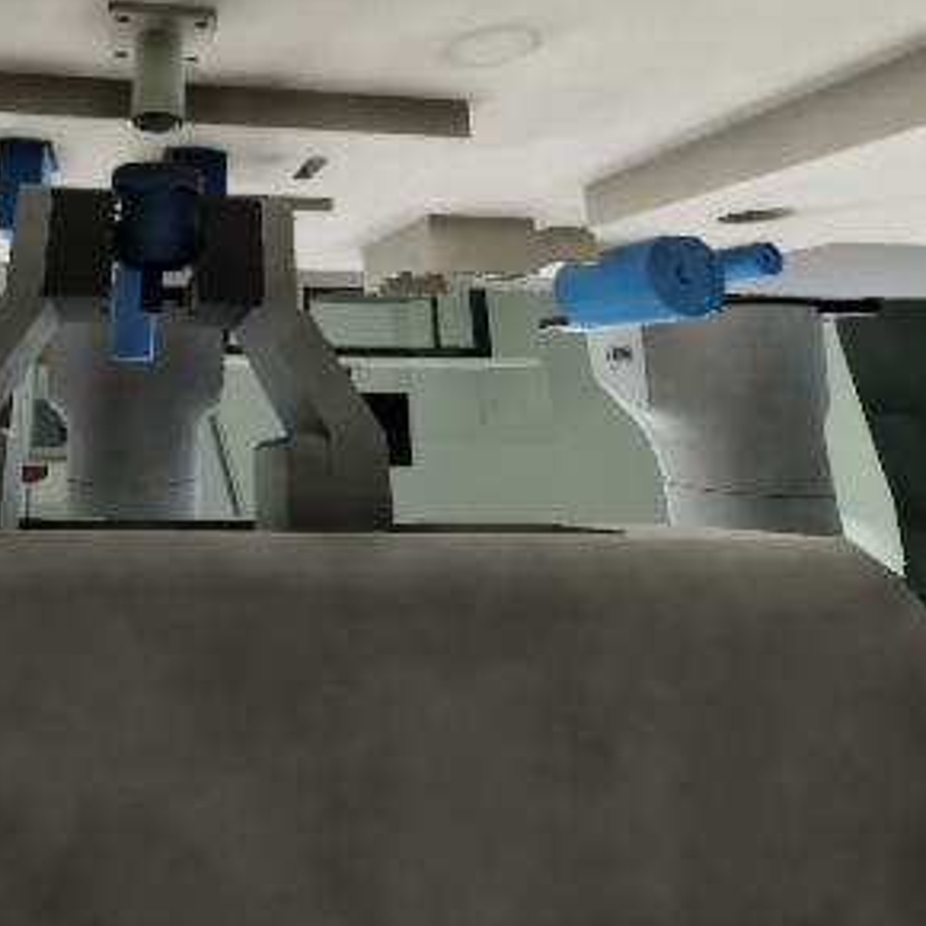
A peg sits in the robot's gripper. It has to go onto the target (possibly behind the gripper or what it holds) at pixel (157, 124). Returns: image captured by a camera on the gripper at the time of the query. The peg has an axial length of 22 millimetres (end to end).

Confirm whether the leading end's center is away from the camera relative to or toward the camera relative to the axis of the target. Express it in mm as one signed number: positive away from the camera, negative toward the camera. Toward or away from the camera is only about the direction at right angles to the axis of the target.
1
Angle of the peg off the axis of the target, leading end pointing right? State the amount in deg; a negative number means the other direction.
1
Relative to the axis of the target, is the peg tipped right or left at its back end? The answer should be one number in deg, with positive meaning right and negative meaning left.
-1
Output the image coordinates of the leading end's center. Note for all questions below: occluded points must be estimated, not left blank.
(157, 173)
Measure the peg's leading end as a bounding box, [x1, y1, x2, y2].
[111, 160, 202, 184]
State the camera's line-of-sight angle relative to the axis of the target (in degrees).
69 degrees
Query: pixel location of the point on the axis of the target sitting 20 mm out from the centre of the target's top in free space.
(154, 246)
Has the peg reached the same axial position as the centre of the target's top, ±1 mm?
no
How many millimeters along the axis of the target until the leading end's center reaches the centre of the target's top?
8 mm
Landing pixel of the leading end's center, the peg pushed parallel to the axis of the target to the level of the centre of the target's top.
(158, 126)
